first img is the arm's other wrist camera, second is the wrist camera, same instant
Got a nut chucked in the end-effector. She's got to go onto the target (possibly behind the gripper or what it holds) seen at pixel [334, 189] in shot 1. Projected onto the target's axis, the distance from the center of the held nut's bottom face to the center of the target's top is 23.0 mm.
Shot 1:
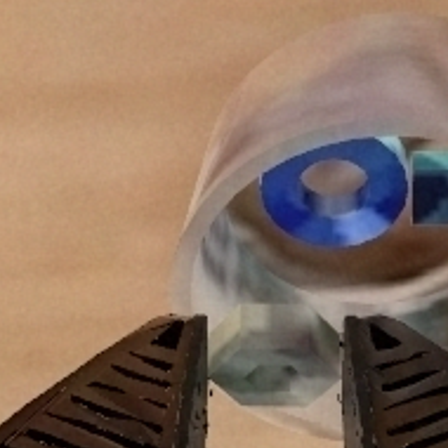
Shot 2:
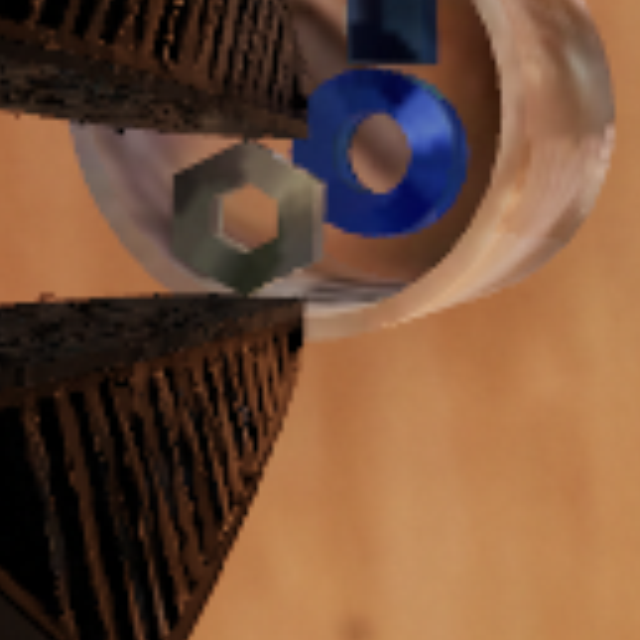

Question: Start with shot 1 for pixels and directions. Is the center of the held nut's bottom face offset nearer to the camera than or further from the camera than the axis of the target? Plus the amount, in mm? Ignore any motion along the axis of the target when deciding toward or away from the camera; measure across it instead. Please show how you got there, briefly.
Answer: Shot 1: leading end at x=274, y=334, target at x=334, y=189
Shot 2: leading end at x=255, y=217, target at x=369, y=152
Let g be the gap along the axis, d the offset away from shot 1's camera, and s the offset to the right in shot 1
s ≈ -6.1 mm
In shot 1 it looks 14.2 mm out along the axis: 0.6 g + 0.8 d + 0.02 s = 14.2
In shot 2 it looks 9.0 mm out along the axis: 0.43 g - 0.9 d + 0.03 s = 9.0
Solving: g = 22.9 mm, d = 0.7 mm
Answer: Further, 0.7 mm
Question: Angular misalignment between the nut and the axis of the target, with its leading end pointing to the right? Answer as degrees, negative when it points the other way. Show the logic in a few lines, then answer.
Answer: Leading end at x=274, y=334
10 mm back along its center line: x=274, y=423
If it were straight, that would be at x=273, y=403
The difference has a component of 0.8 px to the right
At about 10.53 px/mm, that's 0.8 / 10.53 = 0.1 mm
Its tail end leans asin(0.1 / 10) = 1° that way, so its leading end points to the left
Answer: -1
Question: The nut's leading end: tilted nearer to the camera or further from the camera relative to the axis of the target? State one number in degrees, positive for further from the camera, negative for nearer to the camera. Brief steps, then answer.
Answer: If it were straight, the nut would be seen about 41° from end-on
It's seen about 59° from end-on
Its tail end leans 59 - 41 = 18° further from the camera, so its leading end points nearer to the camera
Answer: -18
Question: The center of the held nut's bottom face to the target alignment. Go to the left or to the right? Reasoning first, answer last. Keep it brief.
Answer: Leading end at x=274, y=334, target at x=334, y=189
Gap along the axis ≈ 23.0 mm
Pushed straight on, it lands at x=277, y=194
Its miss has a component of 56.9 px to the left
Scale that way ≈ 9.28 px/mm
Offset = 56.9 / 9.28 = 6.1 mm
Answer: Right
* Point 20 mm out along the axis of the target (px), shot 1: x=336, y=309
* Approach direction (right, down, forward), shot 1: [0.07, -0.60, 0.80]
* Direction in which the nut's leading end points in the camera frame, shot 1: [0.04, -0.81, 0.58]
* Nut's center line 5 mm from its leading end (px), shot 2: x=243, y=217
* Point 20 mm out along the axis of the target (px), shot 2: x=265, y=145
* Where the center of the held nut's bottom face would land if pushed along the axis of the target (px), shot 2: x=376, y=217
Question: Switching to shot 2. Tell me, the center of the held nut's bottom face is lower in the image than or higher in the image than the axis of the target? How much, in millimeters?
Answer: Lower, 6.1 mm
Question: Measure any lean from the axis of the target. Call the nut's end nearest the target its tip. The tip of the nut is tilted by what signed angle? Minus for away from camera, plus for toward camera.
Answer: -18°
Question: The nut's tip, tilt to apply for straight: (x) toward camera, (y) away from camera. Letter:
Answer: x
